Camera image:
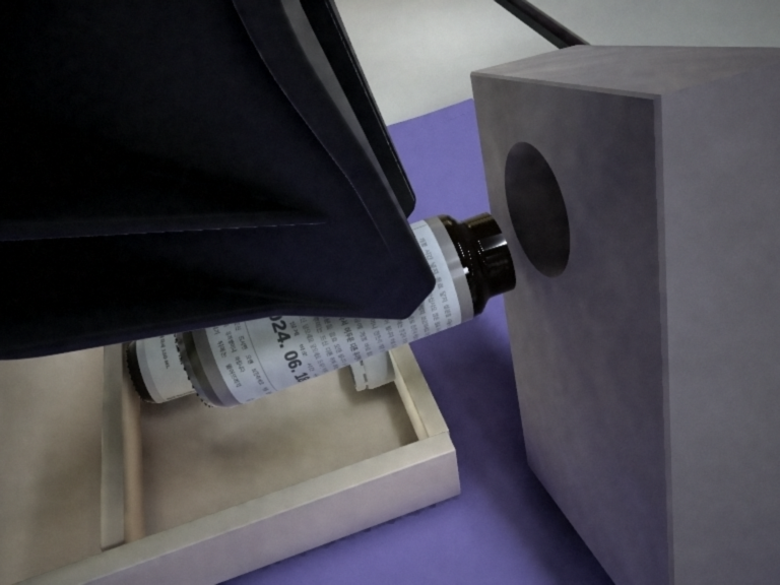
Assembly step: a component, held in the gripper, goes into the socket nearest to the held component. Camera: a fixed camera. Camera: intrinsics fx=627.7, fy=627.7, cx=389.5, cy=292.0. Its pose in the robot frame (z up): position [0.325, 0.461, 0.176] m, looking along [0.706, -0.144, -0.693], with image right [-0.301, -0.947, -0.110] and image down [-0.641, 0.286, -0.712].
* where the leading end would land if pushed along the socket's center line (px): (525, 243)
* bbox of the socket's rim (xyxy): [504, 142, 570, 277]
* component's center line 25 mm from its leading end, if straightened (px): (391, 283)
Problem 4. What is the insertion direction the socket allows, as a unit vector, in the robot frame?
[0.00, -1.00, 0.00]
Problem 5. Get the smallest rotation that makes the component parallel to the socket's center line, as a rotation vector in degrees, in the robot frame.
[6, 0, 1]
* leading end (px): (498, 251)
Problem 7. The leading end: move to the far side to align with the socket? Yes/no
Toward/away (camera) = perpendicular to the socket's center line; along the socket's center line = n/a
no
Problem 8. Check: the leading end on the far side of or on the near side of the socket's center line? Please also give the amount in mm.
10.0 mm to the far side
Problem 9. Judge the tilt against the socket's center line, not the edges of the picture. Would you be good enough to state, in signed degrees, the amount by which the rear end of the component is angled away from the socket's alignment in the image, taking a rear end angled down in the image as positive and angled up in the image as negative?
+3°
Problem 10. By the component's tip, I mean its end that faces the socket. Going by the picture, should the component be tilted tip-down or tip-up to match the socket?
tip-down
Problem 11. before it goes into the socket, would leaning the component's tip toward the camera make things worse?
yes
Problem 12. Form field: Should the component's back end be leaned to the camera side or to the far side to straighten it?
The back end should be leaned 5° to the camera side.
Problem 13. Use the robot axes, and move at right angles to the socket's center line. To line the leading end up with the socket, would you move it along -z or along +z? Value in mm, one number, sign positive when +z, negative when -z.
11.2
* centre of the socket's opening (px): (534, 211)
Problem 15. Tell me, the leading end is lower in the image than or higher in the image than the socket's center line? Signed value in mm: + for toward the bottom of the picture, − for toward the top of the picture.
6.0
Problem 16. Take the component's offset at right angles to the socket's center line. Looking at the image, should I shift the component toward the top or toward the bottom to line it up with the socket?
Shift it toward the top of the image.
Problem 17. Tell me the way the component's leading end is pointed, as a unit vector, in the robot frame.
[-0.02, -0.99, 0.10]
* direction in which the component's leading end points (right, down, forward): [0.94, -0.34, 0.06]
